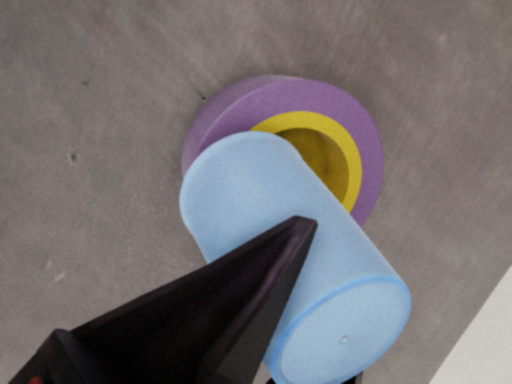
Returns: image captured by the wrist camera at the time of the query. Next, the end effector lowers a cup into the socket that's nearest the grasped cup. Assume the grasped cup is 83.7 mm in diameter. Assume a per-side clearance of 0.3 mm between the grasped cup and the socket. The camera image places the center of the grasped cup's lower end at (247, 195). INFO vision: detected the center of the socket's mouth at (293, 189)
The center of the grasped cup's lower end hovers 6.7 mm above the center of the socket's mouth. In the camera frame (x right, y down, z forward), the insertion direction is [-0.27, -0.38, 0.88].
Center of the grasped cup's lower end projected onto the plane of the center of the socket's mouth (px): (244, 191)
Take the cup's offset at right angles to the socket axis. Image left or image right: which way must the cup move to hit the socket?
Image right
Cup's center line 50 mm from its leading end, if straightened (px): (272, 235)
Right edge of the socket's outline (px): (348, 183)
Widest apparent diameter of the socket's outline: 125 px
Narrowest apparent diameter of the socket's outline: 106 px
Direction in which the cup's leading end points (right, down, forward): [-0.34, -0.46, 0.82]
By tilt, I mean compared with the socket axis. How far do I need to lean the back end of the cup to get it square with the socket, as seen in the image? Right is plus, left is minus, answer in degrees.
-4°
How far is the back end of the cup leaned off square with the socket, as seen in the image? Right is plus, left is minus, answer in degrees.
4°
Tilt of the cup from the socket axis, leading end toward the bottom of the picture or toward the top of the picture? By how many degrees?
Up, 5°
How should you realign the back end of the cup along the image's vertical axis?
Tilt it up
